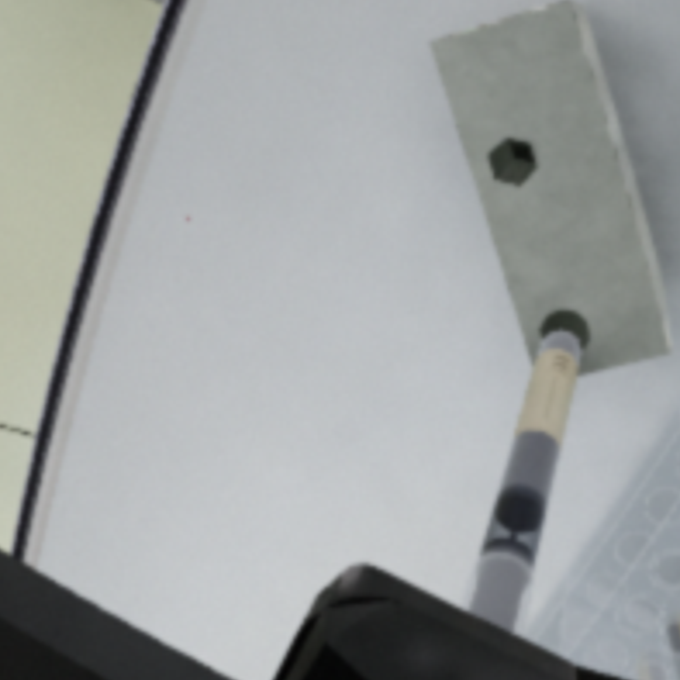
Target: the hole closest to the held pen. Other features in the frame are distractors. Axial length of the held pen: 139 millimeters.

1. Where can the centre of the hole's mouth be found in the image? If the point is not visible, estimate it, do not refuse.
[564, 333]
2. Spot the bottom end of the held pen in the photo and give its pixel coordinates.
[561, 345]
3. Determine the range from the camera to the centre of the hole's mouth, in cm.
23.5 cm
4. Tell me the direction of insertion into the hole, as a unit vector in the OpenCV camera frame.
[0.16, -0.38, 0.91]
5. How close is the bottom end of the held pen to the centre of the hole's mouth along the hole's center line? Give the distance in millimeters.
Can't tell exactly from this far: probably 0 to 21 mm. A closer look would settle it.
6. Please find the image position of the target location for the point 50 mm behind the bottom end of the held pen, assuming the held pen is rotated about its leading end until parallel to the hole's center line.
[543, 427]
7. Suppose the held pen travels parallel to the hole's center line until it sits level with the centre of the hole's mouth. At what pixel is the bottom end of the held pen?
[562, 342]
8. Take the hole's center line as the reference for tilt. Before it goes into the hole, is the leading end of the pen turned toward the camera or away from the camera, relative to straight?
toward
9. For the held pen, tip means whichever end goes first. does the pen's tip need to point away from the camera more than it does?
yes
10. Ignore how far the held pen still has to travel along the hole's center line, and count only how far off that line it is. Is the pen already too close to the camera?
No
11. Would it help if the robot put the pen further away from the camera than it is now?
No
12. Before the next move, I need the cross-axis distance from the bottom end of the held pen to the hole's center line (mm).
2 mm
